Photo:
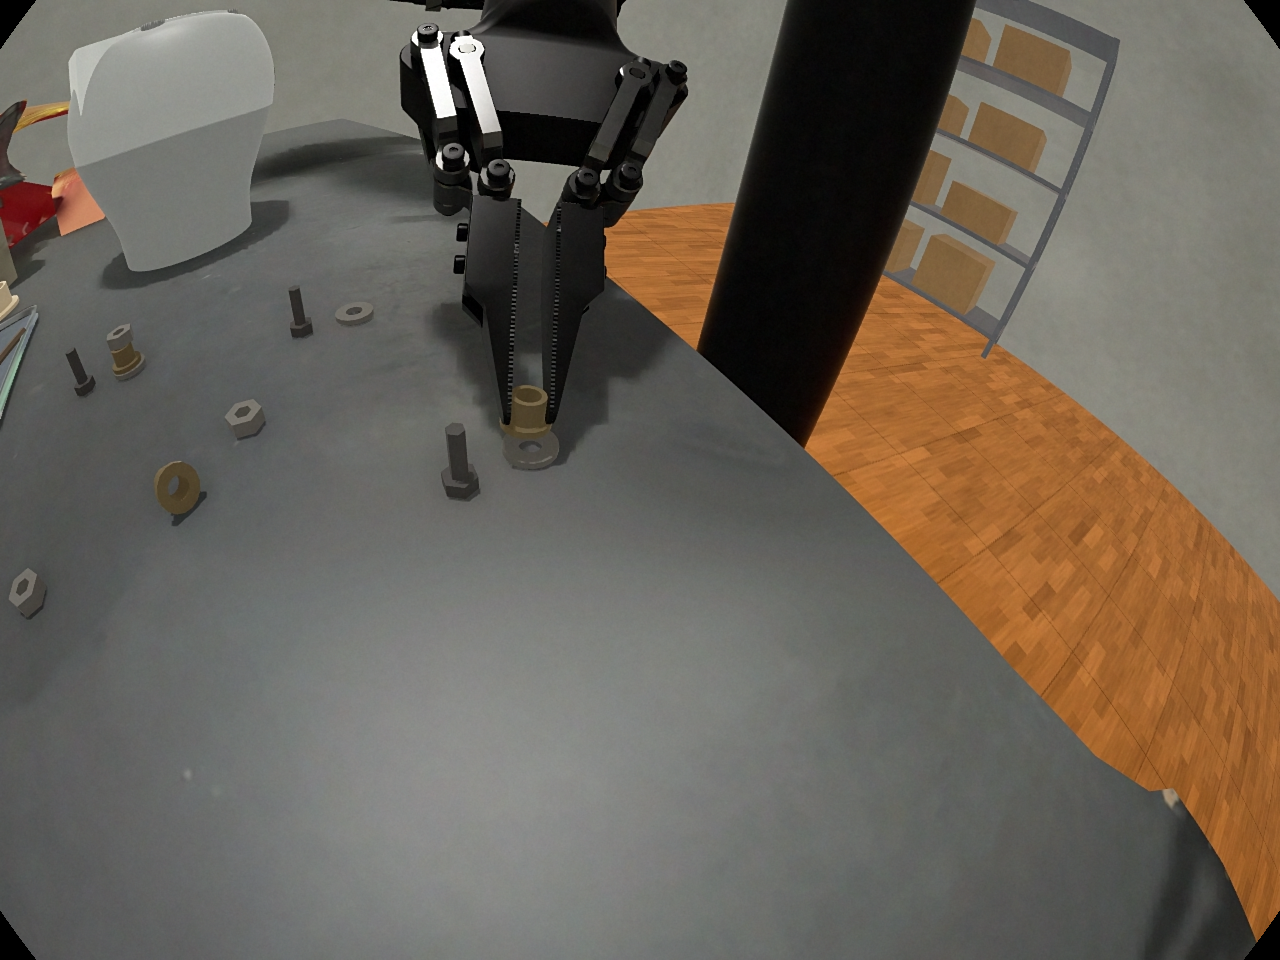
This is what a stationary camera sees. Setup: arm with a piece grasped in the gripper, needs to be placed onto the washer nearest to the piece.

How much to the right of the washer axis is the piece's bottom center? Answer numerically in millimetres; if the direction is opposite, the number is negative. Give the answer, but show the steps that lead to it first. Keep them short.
Bottom at (525, 423), washer at (530, 443)
Gap along the axis ≈ 7.0 mm
Pushed straight on, it lands at (524, 443)
Its miss has a component of 5.6 px to the left
Scale that way ≈ 3.61 px/mm
Offset = 5.6 / 3.61 = 1.6 mm
Final answer: -1.6
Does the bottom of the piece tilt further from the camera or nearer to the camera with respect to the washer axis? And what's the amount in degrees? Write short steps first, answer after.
If it were straight, the piece would be seen about 50° from end-on
It's seen about 55° from end-on
Its back end leans 55 - 50 = 5° further from the camera, so its bottom points nearer to the camera
Final answer: nearer, 5 degrees
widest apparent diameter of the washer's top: 57 px
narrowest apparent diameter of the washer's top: 38 px
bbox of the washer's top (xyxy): [501, 425, 559, 463]
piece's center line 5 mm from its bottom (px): (527, 408)
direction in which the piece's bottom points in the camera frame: [-0.22, 0.75, 0.62]
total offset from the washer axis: 1.5 mm
